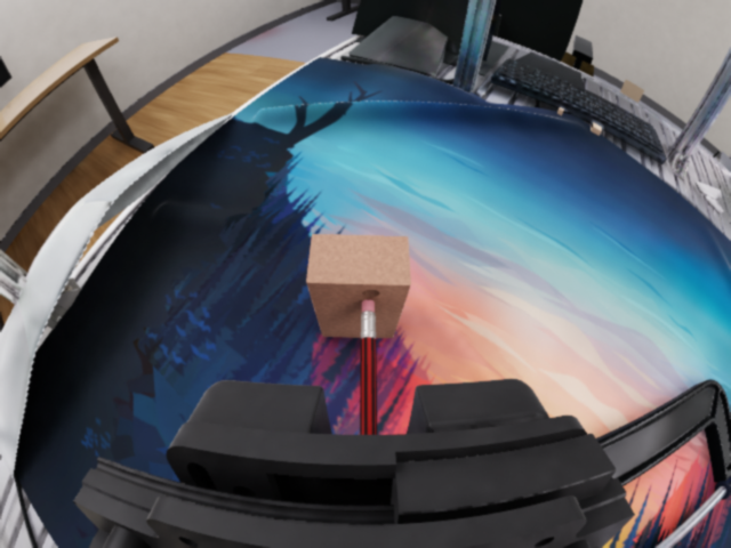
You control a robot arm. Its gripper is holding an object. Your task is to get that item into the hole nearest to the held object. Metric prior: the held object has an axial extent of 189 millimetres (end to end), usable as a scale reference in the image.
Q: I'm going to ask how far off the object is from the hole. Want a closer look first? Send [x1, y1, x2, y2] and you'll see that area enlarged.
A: [300, 260, 420, 380]
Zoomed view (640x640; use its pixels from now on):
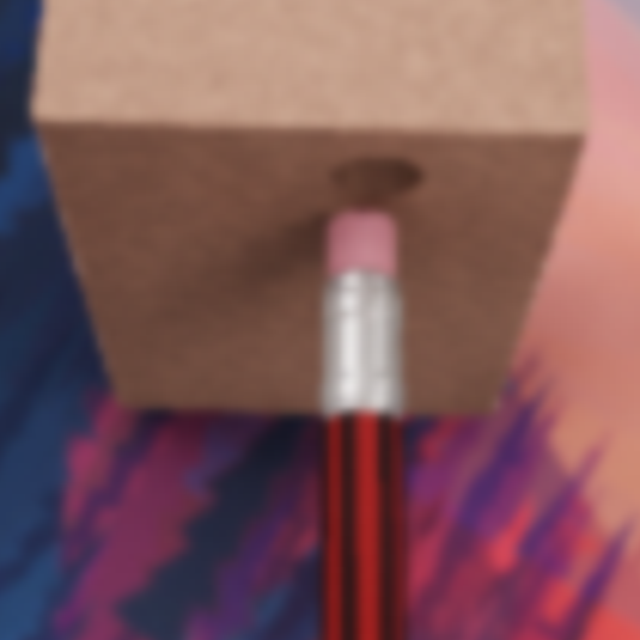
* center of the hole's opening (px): (377, 176)
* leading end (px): (361, 221)
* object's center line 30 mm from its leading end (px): (363, 498)
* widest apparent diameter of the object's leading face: 69 px
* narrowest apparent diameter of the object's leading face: 28 px
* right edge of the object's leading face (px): (396, 220)
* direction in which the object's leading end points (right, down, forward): [0.00, -0.88, 0.48]
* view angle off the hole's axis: 64°
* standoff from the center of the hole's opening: 1.0 mm
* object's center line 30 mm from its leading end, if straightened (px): (358, 498)
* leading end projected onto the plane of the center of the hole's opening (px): (362, 212)
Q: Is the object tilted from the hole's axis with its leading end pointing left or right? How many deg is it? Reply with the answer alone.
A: left, 1°
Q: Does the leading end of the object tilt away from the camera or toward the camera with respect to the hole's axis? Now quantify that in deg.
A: 0°
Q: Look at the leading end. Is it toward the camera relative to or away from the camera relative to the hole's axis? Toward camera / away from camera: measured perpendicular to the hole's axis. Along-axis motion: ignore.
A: away
